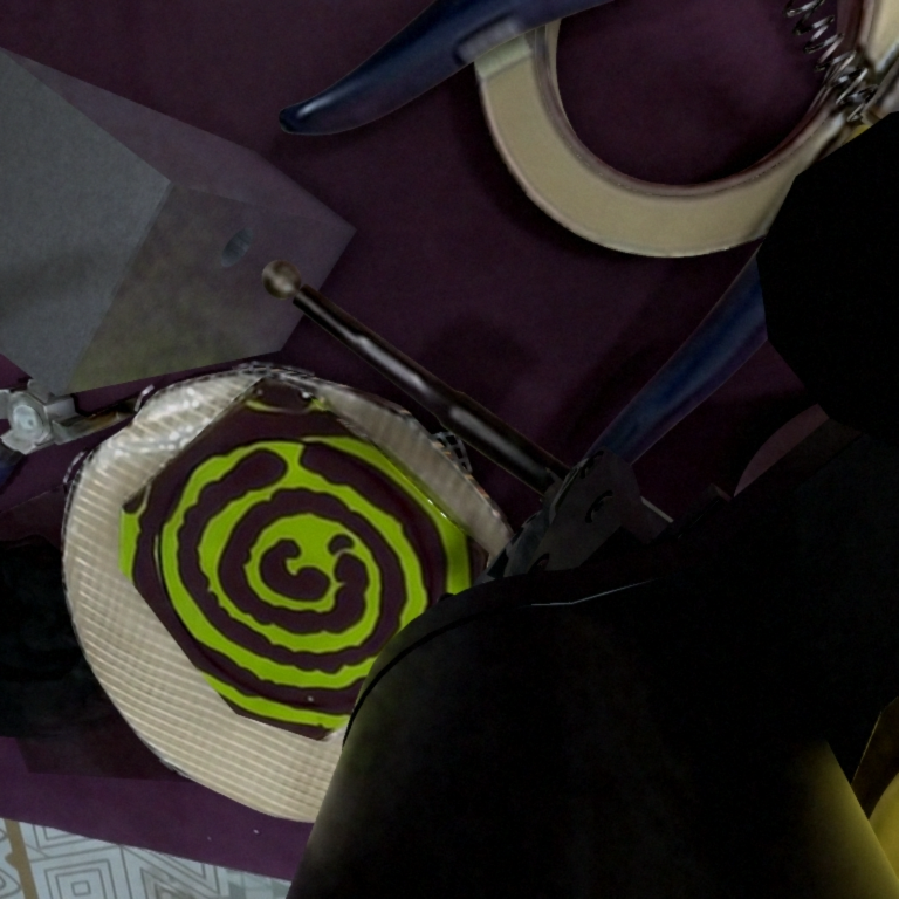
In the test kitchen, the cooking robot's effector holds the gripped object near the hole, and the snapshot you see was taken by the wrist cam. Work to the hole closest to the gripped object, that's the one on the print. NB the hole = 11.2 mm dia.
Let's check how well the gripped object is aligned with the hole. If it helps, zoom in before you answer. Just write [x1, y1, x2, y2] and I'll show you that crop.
[190, 190, 390, 390]
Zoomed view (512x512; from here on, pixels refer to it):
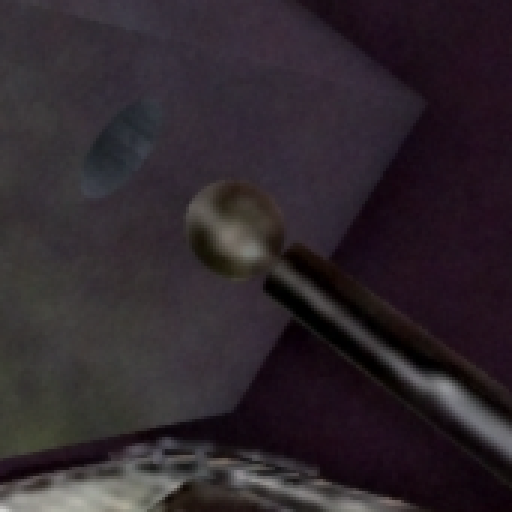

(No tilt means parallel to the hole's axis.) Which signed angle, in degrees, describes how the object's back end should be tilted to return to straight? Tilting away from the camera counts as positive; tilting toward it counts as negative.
-12.2°

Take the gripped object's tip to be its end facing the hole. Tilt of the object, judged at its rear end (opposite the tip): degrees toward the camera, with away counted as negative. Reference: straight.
-12.2°

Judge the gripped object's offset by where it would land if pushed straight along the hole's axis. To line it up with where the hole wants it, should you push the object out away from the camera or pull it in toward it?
Pull in

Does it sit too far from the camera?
Yes.

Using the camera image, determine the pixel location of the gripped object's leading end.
(193, 199)

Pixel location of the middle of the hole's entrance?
(121, 149)

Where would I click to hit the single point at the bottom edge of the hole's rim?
(86, 197)

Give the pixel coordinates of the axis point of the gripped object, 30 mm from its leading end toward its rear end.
(451, 387)

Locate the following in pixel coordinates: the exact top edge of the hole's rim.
(157, 100)

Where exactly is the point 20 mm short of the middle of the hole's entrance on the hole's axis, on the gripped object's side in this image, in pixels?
(289, 277)

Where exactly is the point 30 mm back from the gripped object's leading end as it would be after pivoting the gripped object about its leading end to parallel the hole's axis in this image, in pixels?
(441, 389)

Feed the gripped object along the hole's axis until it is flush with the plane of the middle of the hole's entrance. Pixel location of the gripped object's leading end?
(134, 153)

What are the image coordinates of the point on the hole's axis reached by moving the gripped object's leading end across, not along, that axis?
(181, 195)

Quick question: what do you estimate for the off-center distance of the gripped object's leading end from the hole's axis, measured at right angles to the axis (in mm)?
2.9 mm
